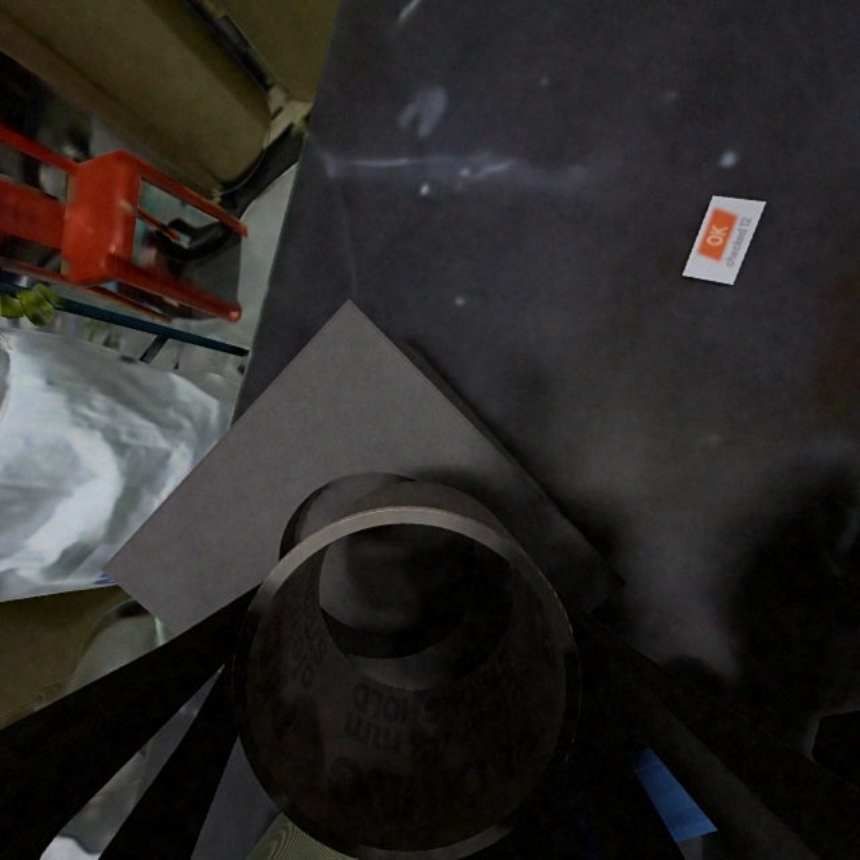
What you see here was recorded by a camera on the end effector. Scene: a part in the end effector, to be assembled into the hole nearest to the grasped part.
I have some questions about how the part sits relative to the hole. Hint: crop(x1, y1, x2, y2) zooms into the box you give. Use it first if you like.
crop(240, 390, 680, 830)
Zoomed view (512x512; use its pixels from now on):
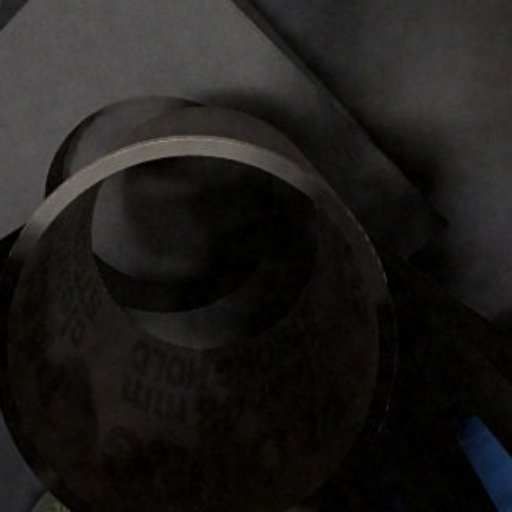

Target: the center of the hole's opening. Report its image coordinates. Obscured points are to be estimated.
(159, 208)

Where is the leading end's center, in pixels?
(204, 231)

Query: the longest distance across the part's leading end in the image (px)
254 px

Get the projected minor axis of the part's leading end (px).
249 px

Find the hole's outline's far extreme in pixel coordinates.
(137, 309)

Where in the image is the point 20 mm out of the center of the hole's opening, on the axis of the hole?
(146, 245)

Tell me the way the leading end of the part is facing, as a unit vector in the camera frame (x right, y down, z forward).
[0.01, 0.04, 1.00]

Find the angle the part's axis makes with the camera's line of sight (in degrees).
25.1 deg

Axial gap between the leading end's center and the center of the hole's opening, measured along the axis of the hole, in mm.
10.1 mm

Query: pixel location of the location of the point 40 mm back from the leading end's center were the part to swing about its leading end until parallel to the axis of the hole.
(191, 343)

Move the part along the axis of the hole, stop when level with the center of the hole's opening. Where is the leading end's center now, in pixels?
(206, 214)

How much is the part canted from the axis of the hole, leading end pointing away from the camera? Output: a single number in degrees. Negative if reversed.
9.7
